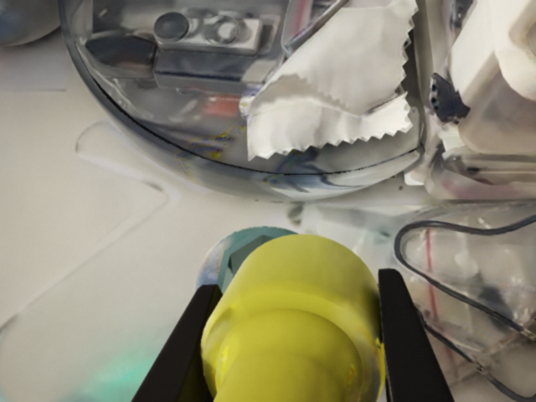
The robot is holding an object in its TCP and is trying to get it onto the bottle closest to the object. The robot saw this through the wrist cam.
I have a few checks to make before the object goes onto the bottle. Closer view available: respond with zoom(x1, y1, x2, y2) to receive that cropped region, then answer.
zoom(150, 60, 480, 390)
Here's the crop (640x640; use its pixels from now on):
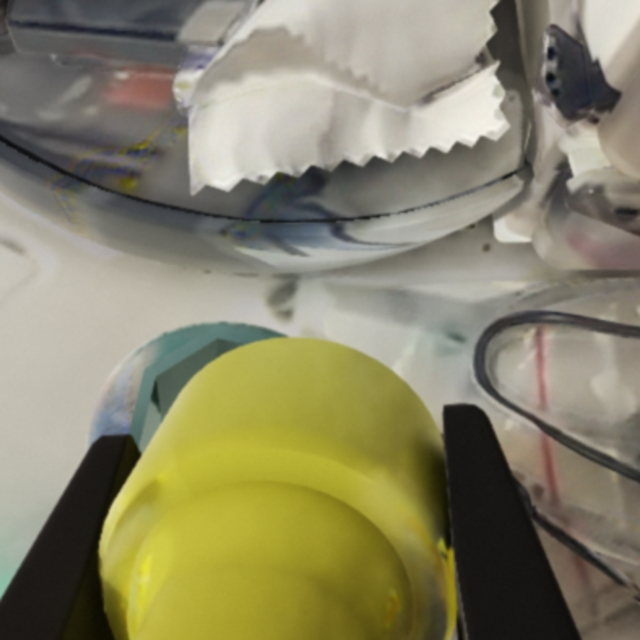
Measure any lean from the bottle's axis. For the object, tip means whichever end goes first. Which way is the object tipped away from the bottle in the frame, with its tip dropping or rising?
rising
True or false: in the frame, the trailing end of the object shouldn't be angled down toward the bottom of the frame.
True
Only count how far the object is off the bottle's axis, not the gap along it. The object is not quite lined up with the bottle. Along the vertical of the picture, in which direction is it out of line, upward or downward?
Downward
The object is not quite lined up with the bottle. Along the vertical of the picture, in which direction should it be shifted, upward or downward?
Upward
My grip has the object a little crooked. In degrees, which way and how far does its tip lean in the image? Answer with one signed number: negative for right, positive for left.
-11°
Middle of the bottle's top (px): (235, 430)
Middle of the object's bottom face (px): (302, 475)
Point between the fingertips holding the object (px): (291, 453)
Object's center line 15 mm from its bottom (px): (284, 546)
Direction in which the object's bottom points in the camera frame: [0.16, -0.23, 0.96]
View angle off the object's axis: 24°
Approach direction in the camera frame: [-0.03, 0.33, 0.94]
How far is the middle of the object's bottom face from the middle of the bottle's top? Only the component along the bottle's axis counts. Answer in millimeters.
Unclear when looking along the axis: about 4 to 18 mm. A side view would settle it.
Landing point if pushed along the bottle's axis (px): (295, 489)
